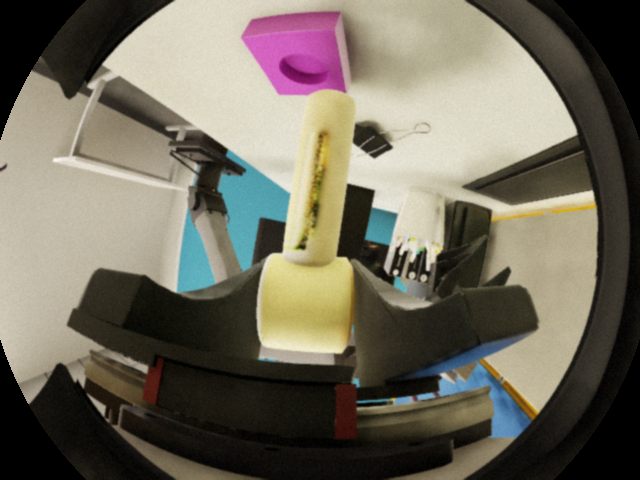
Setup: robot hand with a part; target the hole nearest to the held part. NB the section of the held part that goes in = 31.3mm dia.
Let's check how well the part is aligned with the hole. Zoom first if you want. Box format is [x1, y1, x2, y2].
[160, 20, 480, 340]
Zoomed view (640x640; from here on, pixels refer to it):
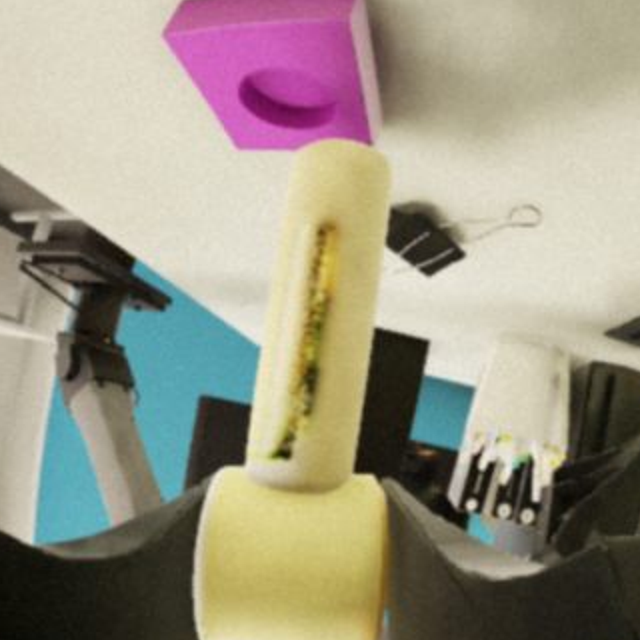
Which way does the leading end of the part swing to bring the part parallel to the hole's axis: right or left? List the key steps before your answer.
Leading end at (342, 159)
50 mm back along its center line: (326, 312)
If it were straight, that would be at (307, 306)
The difference has a component of 21.5 px right
At about 3.5 px/mm, that's 21.5 / 3.5 = 6.1 mm
Its rear end leans asin(6.1 / 50) = 7° that way, so its leading end points left
=> Right
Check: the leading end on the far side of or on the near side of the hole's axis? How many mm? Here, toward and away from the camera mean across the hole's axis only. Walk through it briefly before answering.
Leading end at (342, 159), hole at (287, 100)
Gap along the axis ≈ 24.1 mm
Pushed straight in, it lands at (356, 104)
Its miss has a component of 13.9 px to the near side
Scale that way ≈ 1.73 px/mm
Offset = 13.9 / 1.73 = 8.0 mm
=> 8.0 mm to the near side
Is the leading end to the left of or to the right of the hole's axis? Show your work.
Leading end at (342, 159), hole at (287, 100)
Gap along the axis ≈ 24.1 mm
Pushed straight in, it lands at (356, 104)
Its miss has a component of 67.3 px right
Scale that way ≈ 2.99 px/mm
Offset = 67.3 / 2.99 = 22.5 mm
=> Right
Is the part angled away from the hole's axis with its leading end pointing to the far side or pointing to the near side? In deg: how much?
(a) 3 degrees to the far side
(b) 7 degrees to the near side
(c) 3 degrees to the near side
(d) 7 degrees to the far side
c
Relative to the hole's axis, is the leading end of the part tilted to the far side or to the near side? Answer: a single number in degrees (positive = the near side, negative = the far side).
3
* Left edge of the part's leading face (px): (295, 152)
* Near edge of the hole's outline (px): (293, 69)
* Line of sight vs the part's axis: 61 degrees
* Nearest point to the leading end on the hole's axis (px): (269, 154)
